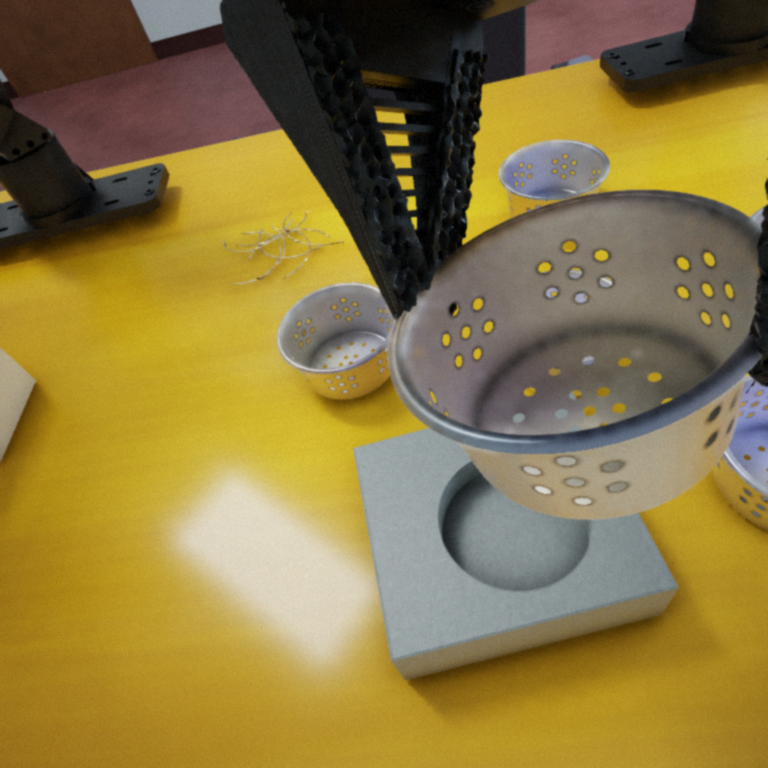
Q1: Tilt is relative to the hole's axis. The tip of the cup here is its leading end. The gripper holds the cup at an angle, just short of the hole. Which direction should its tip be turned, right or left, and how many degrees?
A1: Left, 15 degrees

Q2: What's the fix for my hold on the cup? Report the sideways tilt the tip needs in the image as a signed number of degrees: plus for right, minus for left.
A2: -15°

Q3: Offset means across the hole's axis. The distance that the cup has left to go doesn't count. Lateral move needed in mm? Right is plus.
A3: -21.0 mm

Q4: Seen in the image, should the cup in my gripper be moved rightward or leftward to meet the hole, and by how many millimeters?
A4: Leftward, 21.0 mm

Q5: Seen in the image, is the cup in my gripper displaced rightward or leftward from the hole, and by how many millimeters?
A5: Rightward, 21.0 mm

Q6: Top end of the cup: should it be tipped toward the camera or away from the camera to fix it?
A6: toward

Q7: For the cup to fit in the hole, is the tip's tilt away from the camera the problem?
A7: No

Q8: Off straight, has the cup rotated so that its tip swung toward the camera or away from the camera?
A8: Toward the camera

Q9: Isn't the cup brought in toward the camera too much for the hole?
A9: Yes

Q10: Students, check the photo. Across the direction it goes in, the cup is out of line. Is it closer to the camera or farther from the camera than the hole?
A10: Closer
